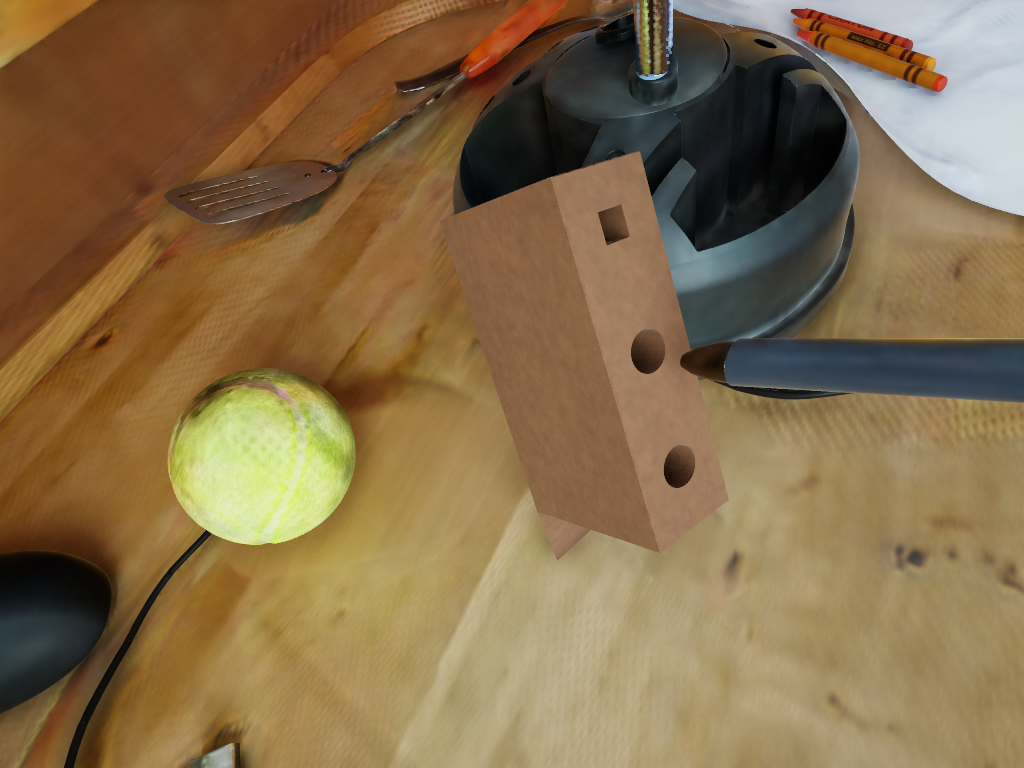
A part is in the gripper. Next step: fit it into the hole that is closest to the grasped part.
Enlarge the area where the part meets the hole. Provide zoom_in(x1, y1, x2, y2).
zoom_in(600, 210, 900, 510)
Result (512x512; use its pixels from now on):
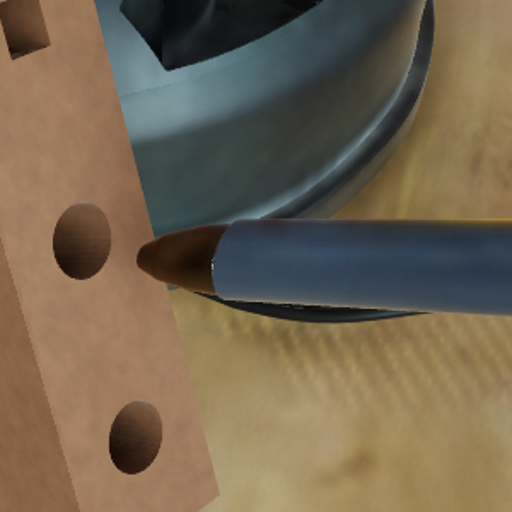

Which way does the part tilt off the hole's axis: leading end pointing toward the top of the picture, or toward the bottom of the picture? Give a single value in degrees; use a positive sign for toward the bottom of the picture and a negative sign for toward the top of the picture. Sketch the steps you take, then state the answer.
Leading end at [141, 257]
30 mm back along its center line: [390, 265]
If it were straight, that would be at [368, 258]
The difference has a component of 7.5 px toward the bottom of the picture
At about 9.65 px/mm, that's 7.5 / 9.65 = 0.8 mm
Its rear end leans asin(0.8 / 30) = 2° that way, so its leading end points toward the top of the picture
Answer: -2

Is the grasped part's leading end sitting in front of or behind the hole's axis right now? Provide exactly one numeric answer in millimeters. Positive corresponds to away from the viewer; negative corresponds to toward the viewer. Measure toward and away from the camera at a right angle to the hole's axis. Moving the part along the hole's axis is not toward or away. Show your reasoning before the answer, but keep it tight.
Leading end at [141, 257], hole at [82, 240]
Gap along the axis ≈ 8.9 mm
Pushed straight in, it lands at [89, 257]
Its miss has a component of 7.1 px away from the viewer
Scale that way ≈ 5.45 px/mm
Offset = 7.1 / 5.45 = 1.3 mm
Answer: 1.3

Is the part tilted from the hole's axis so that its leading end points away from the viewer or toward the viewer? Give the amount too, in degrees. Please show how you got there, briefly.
If it were straight, the part would be seen about 48° from end-on
It's seen about 57° from end-on
Its rear end leans 57 - 48 = 9° away from the viewer, so its leading end points toward the viewer
Answer: 9° toward
